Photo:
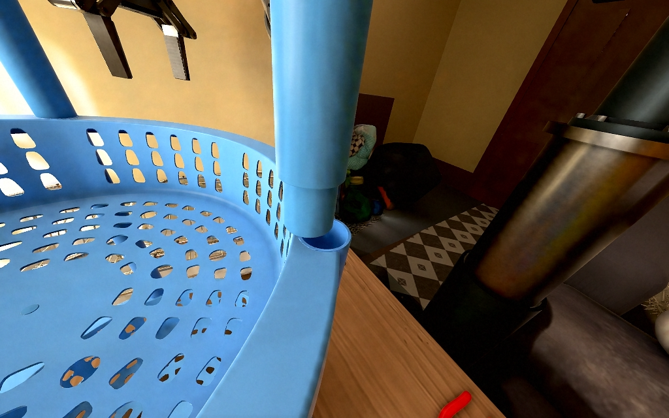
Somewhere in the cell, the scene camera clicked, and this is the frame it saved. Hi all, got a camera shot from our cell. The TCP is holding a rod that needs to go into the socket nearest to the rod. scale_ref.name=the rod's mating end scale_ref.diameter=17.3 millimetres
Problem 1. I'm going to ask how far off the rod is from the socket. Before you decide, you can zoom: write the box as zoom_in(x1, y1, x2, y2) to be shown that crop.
zoom_in(140, 10, 480, 350)
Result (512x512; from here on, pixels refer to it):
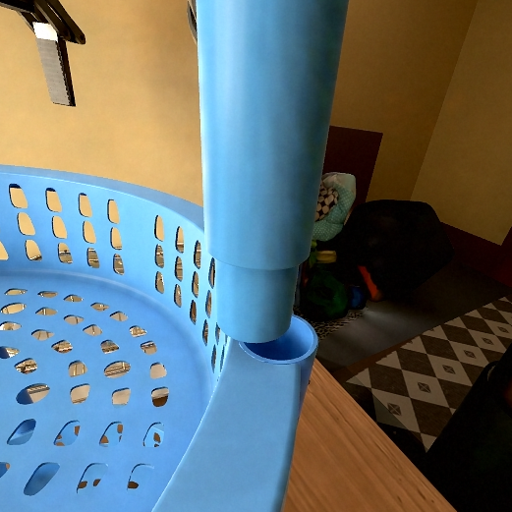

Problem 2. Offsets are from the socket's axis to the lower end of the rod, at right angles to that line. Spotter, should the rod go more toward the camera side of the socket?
No

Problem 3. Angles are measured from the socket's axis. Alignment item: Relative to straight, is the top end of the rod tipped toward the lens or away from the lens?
The top end is tipped 3° away from the lens.

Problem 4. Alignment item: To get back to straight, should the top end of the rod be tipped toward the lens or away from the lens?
The top end should be tipped 3° toward the lens.
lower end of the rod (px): (254, 321)
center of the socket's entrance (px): (277, 334)
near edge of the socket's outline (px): (276, 359)
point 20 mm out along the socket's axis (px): (286, 270)

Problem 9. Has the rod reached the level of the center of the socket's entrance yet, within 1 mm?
no
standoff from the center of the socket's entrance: 9.4 mm
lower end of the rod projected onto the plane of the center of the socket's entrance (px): (251, 350)
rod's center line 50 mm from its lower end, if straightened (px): (275, 49)
